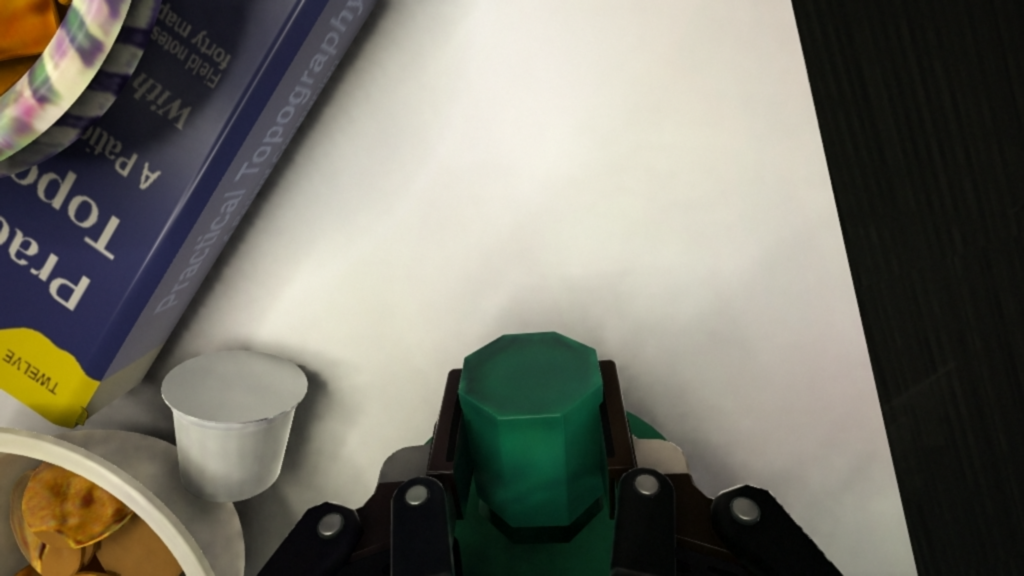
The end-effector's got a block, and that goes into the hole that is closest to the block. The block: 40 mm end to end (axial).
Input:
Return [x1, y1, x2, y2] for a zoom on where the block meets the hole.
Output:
[450, 246, 780, 576]
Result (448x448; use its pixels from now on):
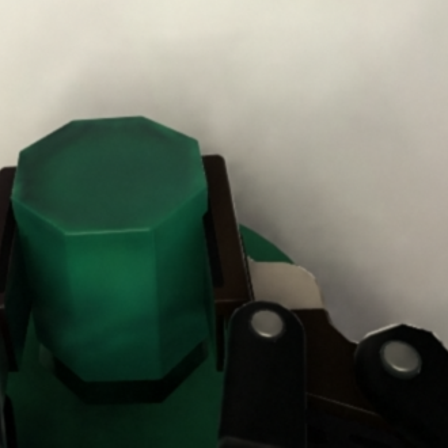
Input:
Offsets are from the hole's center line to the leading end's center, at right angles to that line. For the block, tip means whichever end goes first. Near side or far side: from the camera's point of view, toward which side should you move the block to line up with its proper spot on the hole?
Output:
Far side
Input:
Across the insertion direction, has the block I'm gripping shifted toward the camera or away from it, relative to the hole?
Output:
It has shifted toward the camera.
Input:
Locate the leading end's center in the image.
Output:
(121, 310)
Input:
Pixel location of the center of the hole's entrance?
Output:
(121, 330)
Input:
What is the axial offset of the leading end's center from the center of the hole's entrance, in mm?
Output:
10
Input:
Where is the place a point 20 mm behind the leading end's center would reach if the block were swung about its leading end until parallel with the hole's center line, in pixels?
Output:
(113, 242)
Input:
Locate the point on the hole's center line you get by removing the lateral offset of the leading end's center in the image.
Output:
(118, 300)
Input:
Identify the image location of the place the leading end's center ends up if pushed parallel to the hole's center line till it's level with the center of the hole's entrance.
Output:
(124, 340)
